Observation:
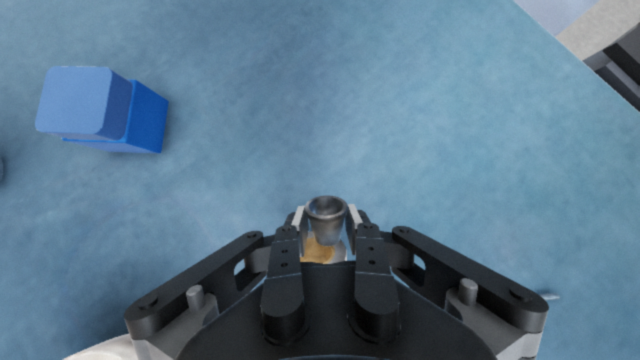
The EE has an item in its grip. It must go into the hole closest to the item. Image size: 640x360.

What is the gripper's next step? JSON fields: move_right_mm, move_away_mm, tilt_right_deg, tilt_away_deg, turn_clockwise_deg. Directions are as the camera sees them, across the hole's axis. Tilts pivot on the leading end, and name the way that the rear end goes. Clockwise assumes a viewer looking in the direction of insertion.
{"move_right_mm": -11.4, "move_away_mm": -10.4, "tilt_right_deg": -1, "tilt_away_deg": 1, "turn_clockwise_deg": 0}
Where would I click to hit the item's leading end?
(327, 238)
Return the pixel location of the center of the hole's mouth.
(313, 251)
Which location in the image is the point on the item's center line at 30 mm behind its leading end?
(326, 206)
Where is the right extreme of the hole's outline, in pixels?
(332, 249)
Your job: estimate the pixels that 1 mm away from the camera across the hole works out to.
0.9
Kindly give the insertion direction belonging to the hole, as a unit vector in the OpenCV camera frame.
[0.06, 0.92, 0.39]
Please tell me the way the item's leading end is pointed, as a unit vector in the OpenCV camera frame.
[0.05, 0.91, 0.41]
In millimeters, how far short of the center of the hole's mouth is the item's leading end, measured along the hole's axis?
2.5 mm
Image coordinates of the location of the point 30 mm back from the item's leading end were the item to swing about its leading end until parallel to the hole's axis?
(325, 206)
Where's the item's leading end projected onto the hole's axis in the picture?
(313, 248)
